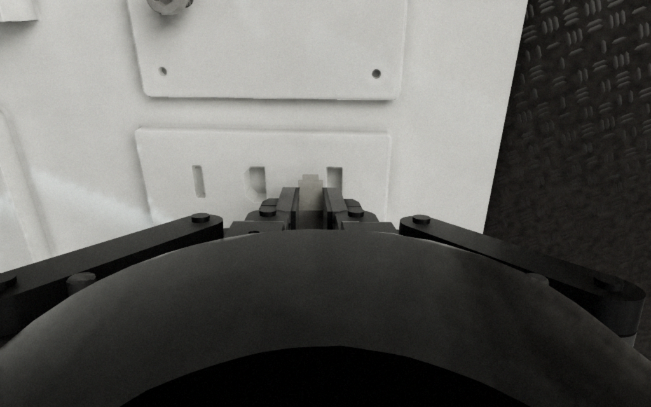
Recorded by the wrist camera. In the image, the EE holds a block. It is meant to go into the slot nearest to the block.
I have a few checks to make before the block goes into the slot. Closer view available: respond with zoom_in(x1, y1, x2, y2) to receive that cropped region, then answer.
zoom_in(270, 130, 370, 230)
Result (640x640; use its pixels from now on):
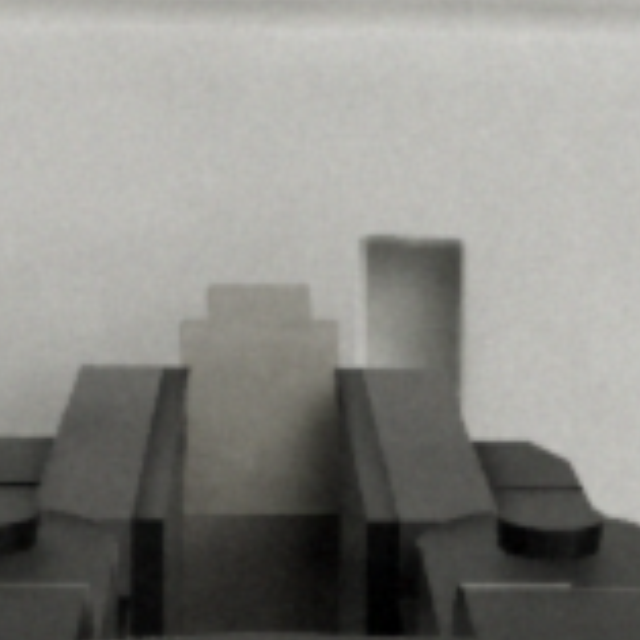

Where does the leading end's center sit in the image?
(259, 411)

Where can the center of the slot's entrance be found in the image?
(408, 362)

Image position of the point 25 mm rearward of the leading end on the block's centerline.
(262, 583)

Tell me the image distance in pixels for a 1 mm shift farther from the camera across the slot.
12.5

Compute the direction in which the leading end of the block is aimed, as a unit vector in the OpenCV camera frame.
[-0.04, -0.43, 0.90]

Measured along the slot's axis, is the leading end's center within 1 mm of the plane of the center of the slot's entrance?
No

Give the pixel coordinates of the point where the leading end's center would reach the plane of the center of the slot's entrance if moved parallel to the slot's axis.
(278, 323)

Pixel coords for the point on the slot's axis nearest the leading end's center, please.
(399, 453)

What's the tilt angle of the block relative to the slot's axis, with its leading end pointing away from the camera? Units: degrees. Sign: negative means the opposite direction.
+1

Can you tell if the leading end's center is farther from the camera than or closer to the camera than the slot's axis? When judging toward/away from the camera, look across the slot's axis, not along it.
Closer

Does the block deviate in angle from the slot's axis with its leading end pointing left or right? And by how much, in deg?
Left, 6 degrees

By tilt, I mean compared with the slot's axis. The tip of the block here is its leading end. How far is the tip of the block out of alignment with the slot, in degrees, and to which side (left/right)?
6 degrees, left

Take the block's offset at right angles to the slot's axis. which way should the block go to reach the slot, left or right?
right

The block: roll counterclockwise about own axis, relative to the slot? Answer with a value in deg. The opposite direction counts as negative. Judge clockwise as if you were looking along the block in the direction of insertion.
-1

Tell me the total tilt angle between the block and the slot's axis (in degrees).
6 degrees
